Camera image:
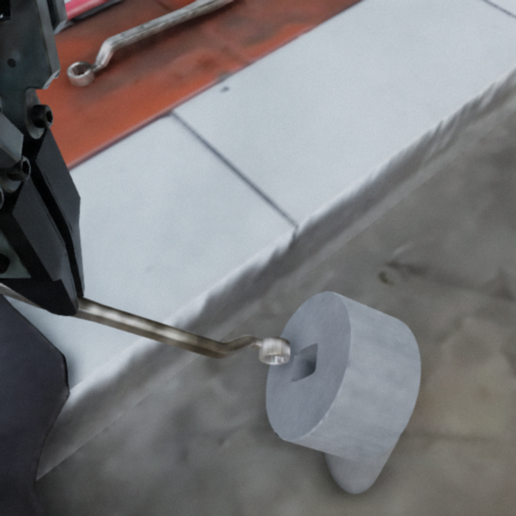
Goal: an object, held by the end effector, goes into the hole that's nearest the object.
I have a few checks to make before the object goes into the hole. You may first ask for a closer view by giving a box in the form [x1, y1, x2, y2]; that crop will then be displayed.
[200, 270, 360, 430]
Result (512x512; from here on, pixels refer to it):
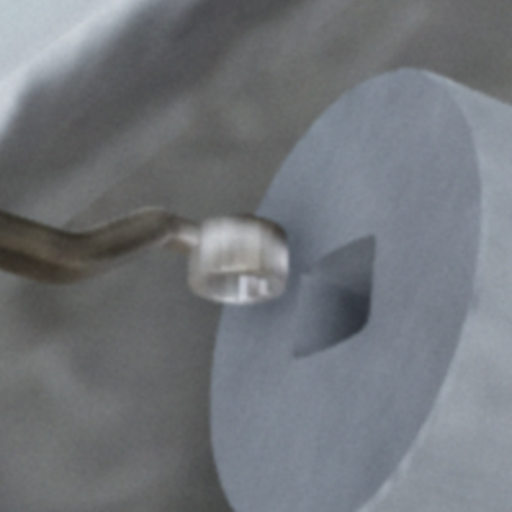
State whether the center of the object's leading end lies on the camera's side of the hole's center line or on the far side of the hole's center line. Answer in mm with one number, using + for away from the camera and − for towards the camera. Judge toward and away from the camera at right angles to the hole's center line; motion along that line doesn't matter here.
+8.4
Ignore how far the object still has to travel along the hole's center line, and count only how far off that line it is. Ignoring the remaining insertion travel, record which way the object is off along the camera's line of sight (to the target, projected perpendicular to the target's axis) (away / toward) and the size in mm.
Away, 8.4 mm
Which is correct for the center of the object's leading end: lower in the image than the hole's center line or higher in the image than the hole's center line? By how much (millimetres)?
higher, 0.9 mm
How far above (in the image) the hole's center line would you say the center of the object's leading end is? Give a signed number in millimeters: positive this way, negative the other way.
+0.9
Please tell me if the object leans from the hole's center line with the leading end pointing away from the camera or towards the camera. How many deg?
towards, 4°
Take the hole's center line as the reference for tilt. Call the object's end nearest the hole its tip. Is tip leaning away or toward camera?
toward
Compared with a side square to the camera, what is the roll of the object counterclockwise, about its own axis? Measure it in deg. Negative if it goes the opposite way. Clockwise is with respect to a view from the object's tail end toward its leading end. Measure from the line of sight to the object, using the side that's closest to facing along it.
+26
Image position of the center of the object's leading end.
[283, 270]
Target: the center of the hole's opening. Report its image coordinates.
[333, 297]
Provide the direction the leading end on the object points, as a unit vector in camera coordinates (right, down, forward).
[0.90, 0.32, 0.29]
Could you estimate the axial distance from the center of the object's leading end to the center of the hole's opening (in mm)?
2.5 mm
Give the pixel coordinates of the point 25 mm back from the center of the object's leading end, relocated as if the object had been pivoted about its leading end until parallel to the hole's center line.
[87, 199]
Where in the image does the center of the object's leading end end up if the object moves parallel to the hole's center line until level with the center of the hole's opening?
[302, 277]
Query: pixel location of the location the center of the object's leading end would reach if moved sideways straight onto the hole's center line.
[314, 290]
